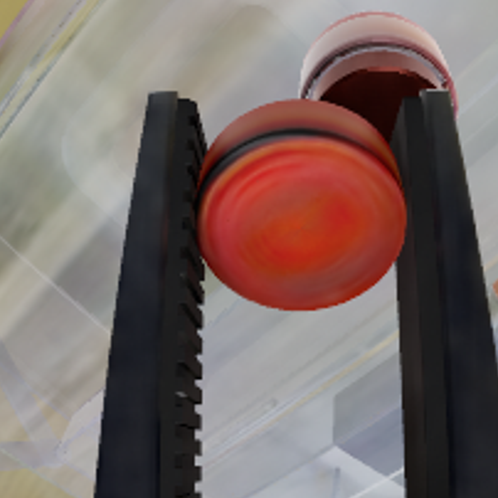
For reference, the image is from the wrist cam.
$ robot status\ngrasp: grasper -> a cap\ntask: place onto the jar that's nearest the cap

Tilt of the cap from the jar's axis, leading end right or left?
Left

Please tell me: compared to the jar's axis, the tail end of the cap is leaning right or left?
Right

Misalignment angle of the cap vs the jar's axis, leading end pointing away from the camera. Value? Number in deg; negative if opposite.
0

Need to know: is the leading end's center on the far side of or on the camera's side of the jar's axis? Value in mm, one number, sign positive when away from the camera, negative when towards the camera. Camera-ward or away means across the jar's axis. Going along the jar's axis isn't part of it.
+1
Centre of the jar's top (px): [381, 135]
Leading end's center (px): [299, 191]
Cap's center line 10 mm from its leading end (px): [300, 223]
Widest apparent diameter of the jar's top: 148 px
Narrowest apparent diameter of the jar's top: 133 px
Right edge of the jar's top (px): [455, 134]
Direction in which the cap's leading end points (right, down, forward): [-0.02, -0.45, 0.89]
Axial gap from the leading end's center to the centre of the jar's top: 19 mm
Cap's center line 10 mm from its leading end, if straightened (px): [296, 223]
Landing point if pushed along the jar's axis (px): [303, 143]
